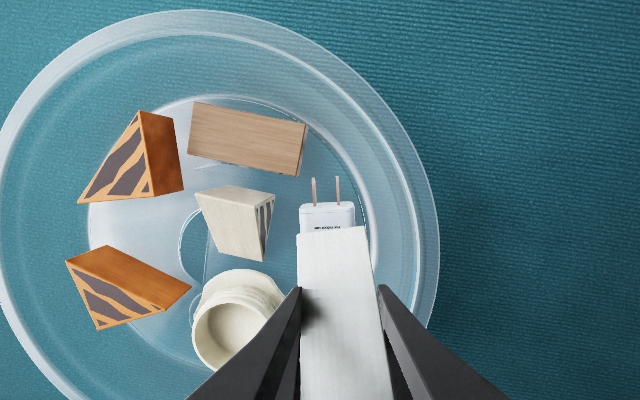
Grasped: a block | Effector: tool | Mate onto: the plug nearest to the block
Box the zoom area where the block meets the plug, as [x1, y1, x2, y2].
[170, 160, 410, 400]
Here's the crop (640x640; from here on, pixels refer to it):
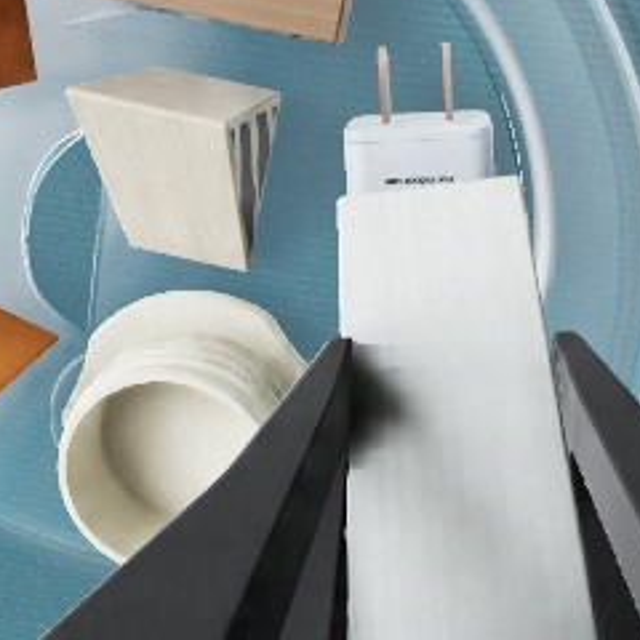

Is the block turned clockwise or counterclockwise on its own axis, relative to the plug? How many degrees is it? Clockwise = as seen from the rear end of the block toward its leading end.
counterclockwise, 4.6 deg

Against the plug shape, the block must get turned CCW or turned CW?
CW

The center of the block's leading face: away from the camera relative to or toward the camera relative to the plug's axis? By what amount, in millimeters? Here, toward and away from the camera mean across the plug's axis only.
away, 1.9 mm

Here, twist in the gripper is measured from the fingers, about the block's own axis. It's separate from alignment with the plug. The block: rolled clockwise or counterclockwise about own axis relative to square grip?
counterclockwise

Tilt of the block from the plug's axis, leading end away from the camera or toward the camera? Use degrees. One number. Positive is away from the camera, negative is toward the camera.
-3.8

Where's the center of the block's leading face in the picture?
x=446, y=310

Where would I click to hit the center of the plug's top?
x=422, y=238

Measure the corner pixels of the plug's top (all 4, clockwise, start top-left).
x=347, y=131, x=484, y=124, x=494, y=341, x=363, y=345

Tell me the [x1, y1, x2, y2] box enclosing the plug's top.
[347, 124, 494, 345]

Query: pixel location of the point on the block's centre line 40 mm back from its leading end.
x=449, y=493

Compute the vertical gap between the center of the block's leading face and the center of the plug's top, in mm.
28.8 mm

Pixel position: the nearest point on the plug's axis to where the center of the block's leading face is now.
x=416, y=297

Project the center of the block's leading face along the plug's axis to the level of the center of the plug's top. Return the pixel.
x=445, y=248

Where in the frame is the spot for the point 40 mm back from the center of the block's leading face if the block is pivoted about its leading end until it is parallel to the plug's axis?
x=447, y=470
